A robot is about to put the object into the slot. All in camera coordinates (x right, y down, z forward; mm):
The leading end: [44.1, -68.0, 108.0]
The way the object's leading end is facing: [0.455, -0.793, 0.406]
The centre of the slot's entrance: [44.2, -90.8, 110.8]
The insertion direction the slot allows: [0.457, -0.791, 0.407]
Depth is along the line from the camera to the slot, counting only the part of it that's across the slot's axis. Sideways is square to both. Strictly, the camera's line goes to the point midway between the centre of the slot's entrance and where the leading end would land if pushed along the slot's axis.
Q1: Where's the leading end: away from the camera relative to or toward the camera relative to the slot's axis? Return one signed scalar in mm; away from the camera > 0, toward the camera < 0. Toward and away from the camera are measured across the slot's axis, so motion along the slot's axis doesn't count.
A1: 5.2
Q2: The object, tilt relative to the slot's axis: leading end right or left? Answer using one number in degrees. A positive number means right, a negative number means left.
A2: -0.2
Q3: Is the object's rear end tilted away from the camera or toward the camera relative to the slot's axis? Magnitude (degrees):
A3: Away, 0.1 degrees
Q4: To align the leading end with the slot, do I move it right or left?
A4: Left
